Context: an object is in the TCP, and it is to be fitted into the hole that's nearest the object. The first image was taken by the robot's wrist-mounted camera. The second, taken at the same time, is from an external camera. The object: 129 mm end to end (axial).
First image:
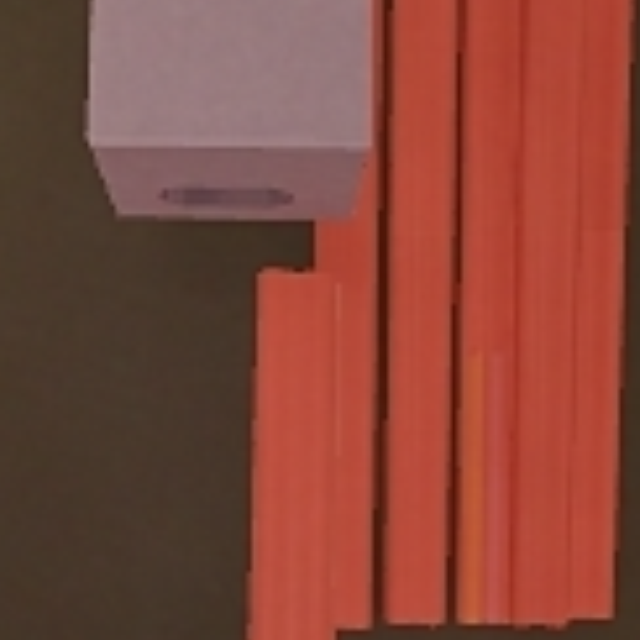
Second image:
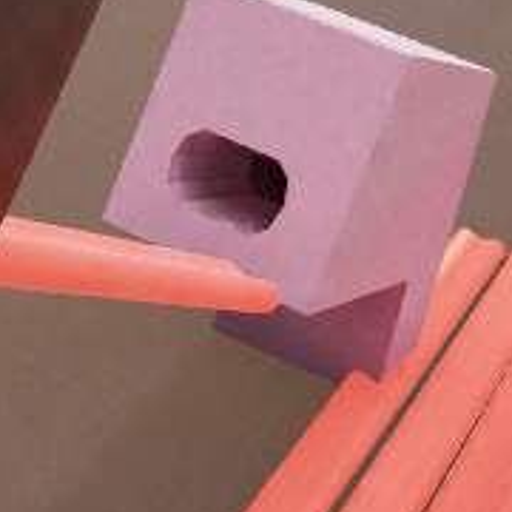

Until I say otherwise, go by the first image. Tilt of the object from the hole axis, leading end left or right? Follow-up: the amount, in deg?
1° right
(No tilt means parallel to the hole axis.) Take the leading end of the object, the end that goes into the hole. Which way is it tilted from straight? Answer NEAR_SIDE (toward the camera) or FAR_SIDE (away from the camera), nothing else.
FAR_SIDE
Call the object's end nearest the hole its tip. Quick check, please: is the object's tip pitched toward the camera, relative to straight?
No
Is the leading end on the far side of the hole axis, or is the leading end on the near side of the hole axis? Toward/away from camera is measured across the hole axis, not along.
Far side
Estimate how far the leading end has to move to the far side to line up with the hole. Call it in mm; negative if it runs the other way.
-6.7
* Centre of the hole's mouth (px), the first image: (226, 197)
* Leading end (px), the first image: (298, 275)
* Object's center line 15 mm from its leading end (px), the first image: (295, 453)
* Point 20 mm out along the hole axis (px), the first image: (220, 449)
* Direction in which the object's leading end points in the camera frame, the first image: [0.01, -0.95, 0.33]
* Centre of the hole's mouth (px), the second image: (226, 182)
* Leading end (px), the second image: (242, 286)
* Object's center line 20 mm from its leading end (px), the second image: (173, 275)
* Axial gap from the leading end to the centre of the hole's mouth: 5.0 mm
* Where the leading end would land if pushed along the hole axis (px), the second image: (259, 282)
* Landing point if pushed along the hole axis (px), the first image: (299, 216)
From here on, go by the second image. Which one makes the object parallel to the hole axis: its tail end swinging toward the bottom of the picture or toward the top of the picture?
Down
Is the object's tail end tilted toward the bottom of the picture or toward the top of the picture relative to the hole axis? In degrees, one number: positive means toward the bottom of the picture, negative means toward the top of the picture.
-6
